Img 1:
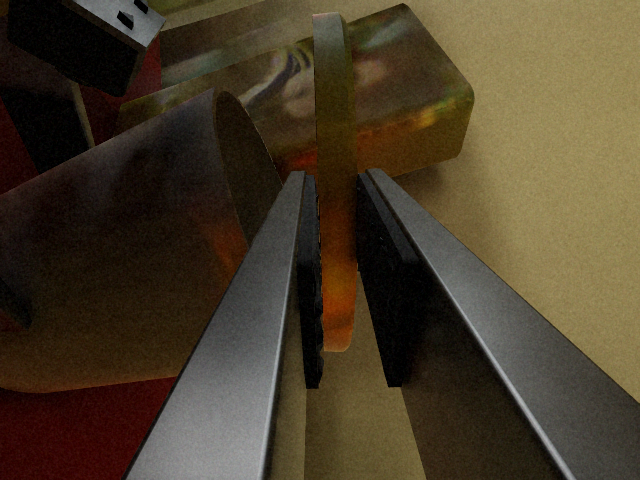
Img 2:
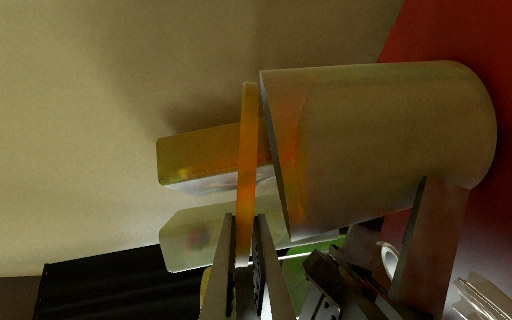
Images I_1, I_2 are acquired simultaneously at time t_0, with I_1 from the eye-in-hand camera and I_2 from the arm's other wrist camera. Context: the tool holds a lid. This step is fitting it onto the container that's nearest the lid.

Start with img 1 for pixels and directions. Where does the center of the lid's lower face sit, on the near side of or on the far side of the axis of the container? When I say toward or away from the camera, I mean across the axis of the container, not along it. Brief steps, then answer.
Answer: Img 1: leading end at [318, 207], container at [282, 233]
Img 2: leading end at [250, 175], container at [274, 158]
Let g be the gap along the axis, d the offset away from img 1's camera, and s the offset downward in img 1
s ≈ -6.8 mm
In img 1 it looks 19.4 mm out along the axis: 0.98 g + 0.21 d = 19.4
In img 2 it looks 9.2 mm across the axis (down is positive): -0.64 d - 0.77 s = 9.2
Solving: g = 21.1 mm, d = -6.2 mm
So: Near side

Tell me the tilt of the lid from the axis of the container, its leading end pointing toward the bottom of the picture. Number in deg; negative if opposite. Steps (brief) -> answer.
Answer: Leading end at [318, 207]
10 mm back along its center line: [340, 206]
If it were straight, that would be at [339, 200]
The difference has a component of 5.5 px toward the bottom of the picture
At about 2.19 px/mm, that's 5.5 / 2.19 = 2.5 mm
Its tail end leans asin(2.5 / 10) = 14° that way, so its leading end points toward the top of the picture
So: -14

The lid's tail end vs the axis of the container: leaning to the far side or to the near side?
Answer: Far side

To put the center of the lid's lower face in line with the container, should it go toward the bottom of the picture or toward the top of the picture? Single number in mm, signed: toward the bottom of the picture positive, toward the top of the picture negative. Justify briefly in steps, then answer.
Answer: Leading end at [318, 207], container at [282, 233]
Gap along the axis ≈ 21.2 mm
Pushed straight on, it lands at [275, 220]
Its miss has a component of 14.2 px toward the top of the picture
Scale that way ≈ 2.1 px/mm
Offset = 14.2 / 2.1 = 6.8 mm
So: 6.8
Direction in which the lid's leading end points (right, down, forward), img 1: [-1.00, 0.04, 0.00]
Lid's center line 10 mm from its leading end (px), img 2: [237, 174]
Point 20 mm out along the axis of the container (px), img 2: [249, 163]
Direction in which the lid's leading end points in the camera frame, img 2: [1.00, 0.05, 0.07]
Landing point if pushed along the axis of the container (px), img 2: [276, 170]

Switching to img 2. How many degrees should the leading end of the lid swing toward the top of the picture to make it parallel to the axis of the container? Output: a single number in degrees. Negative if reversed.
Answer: 14

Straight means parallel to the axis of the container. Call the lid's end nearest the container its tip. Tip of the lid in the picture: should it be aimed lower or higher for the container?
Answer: higher
